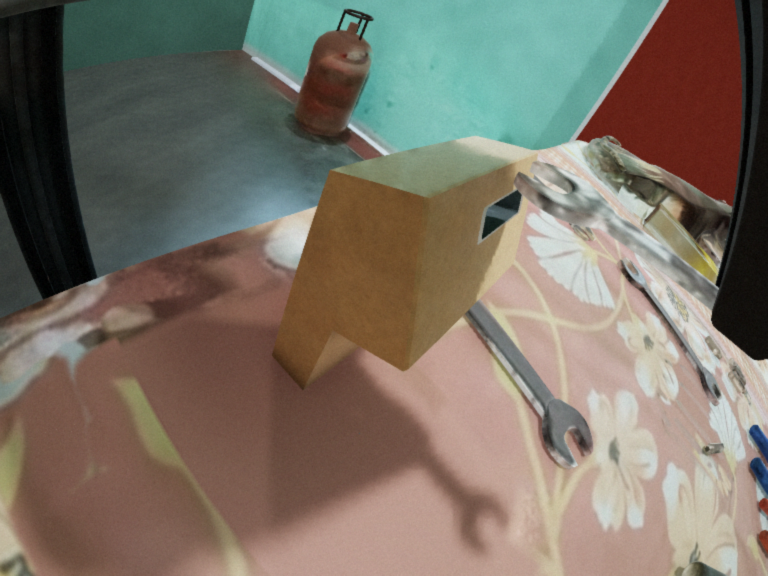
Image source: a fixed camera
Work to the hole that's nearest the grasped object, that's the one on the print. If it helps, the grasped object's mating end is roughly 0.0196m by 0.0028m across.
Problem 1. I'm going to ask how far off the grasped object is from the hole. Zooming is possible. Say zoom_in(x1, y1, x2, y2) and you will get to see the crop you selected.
zoom_in(408, 0, 768, 360)
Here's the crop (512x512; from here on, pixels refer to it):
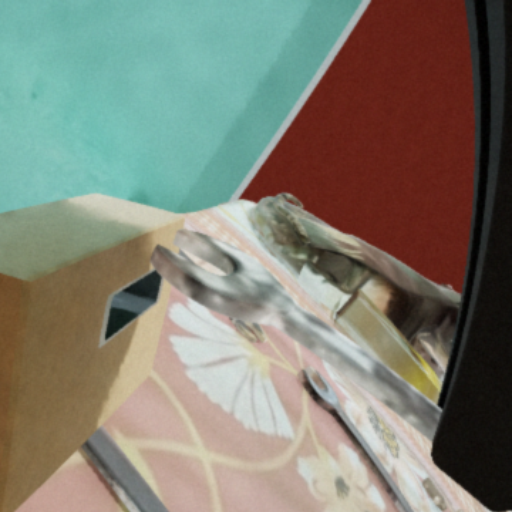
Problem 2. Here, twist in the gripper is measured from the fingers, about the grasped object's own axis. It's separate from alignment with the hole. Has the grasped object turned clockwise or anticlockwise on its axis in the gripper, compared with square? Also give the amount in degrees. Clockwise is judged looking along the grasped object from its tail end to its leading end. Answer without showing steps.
6° clockwise
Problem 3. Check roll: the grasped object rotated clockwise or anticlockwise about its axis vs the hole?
anticlockwise
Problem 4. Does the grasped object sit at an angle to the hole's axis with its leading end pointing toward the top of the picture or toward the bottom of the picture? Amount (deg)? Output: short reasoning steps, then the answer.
Leading end at (164, 242)
30 mm back along its center line: (339, 350)
If it were straight, that would be at (356, 310)
The difference has a component of 44.6 px toward the bottom of the picture
At about 7.16 px/mm, that's 44.6 / 7.16 = 6.2 mm
Its tail end leans asin(6.2 / 30) = 12° that way, so its leading end points toward the top of the picture
So: 12° up
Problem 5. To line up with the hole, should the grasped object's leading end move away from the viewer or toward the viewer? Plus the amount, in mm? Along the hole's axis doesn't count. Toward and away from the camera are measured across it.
6.2 mm away
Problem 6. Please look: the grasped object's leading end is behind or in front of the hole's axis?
in front
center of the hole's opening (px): (137, 299)
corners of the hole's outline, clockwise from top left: (112, 296), (164, 264), (156, 301), (103, 341)
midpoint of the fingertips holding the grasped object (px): (464, 462)
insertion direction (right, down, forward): [-0.79, -0.38, 0.49]
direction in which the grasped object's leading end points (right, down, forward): [-0.72, -0.56, 0.41]
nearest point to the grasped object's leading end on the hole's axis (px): (157, 305)
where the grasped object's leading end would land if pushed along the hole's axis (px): (143, 236)
